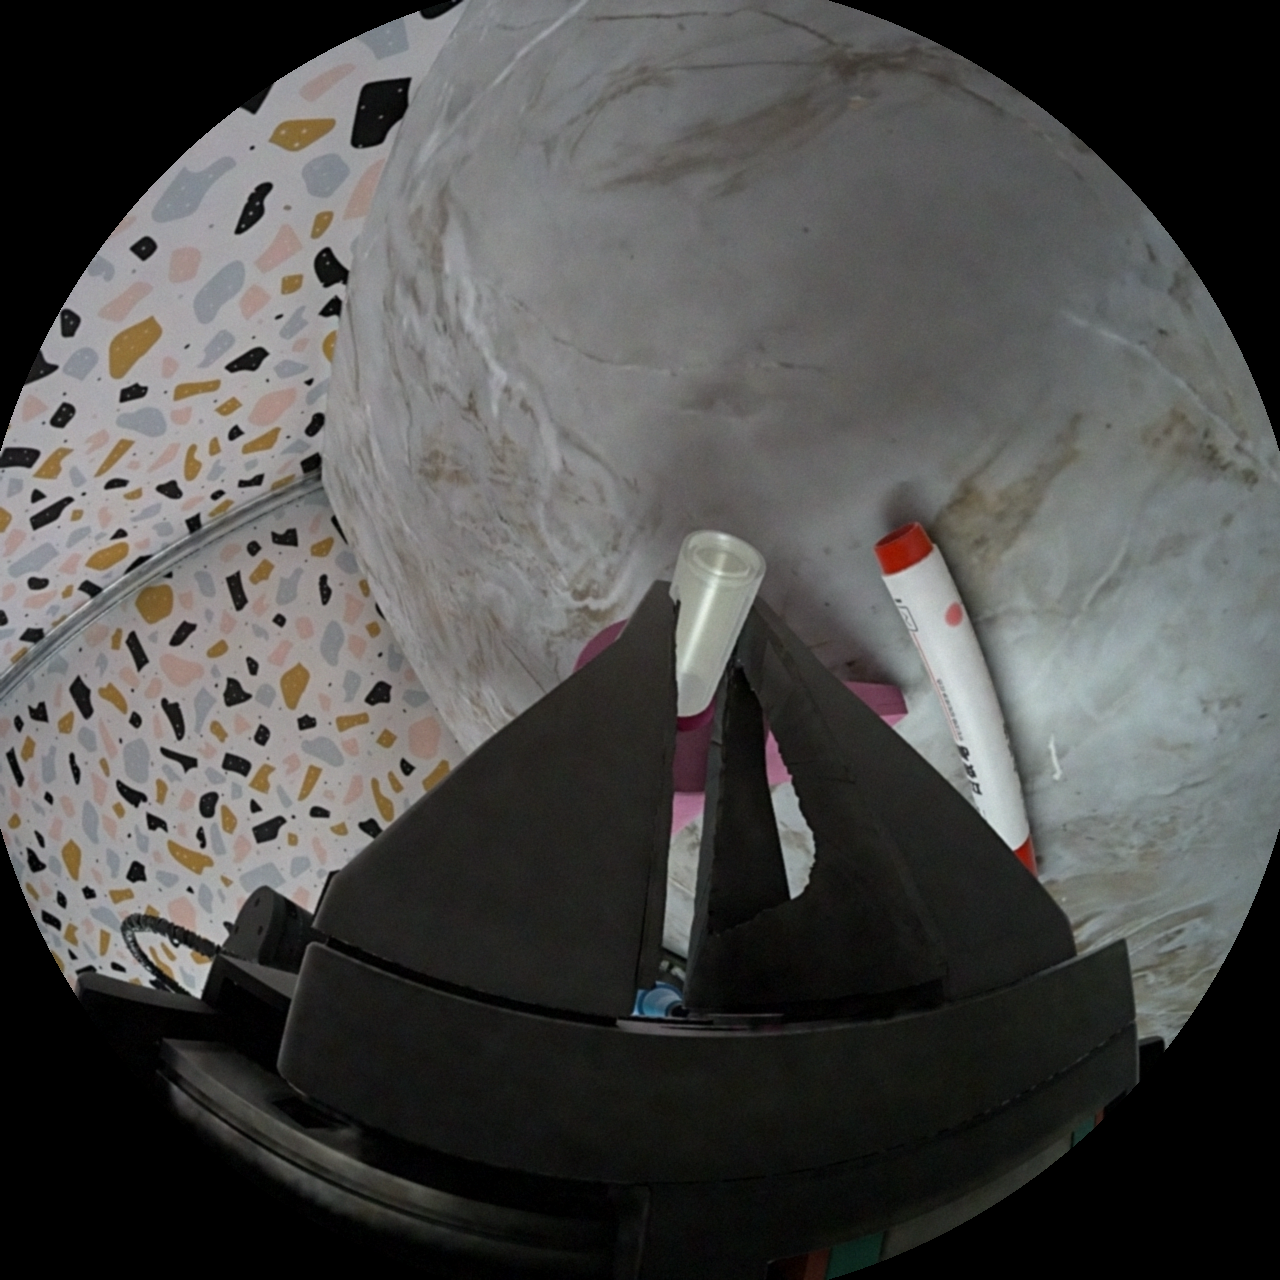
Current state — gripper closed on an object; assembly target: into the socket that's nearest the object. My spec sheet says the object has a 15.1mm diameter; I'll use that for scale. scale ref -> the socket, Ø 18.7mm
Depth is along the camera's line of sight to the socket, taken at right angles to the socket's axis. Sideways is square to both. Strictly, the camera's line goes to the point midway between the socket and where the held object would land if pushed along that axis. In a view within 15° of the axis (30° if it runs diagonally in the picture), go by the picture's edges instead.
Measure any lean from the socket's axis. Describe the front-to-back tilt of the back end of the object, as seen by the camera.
Leaning away from the camera

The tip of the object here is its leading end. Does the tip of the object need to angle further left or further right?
Further left

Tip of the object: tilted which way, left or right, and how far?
7° to the right

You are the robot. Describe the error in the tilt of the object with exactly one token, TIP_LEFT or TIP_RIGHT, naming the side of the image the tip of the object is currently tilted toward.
TIP_RIGHT
